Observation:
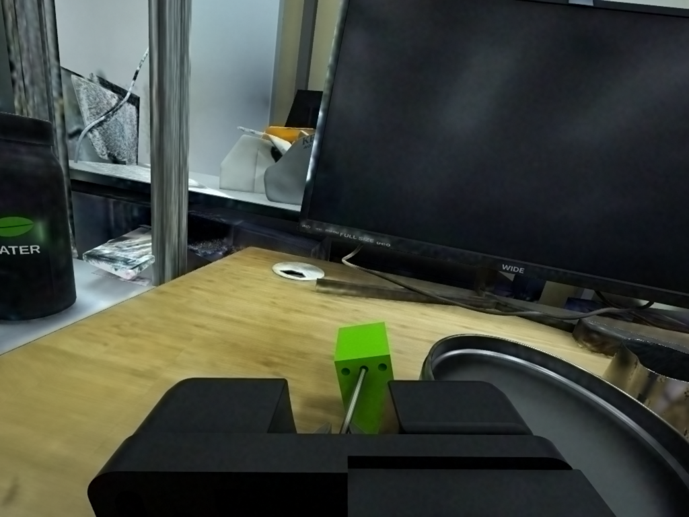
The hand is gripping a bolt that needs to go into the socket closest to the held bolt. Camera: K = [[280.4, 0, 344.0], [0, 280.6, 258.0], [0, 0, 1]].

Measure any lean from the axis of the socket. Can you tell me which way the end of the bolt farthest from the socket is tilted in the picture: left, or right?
Left

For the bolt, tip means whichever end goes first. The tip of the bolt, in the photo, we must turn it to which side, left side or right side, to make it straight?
left

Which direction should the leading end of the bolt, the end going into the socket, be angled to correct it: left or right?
left

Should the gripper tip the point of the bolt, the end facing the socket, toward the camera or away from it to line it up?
Away from it

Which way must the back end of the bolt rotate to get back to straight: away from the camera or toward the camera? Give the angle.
Toward the camera, 17°
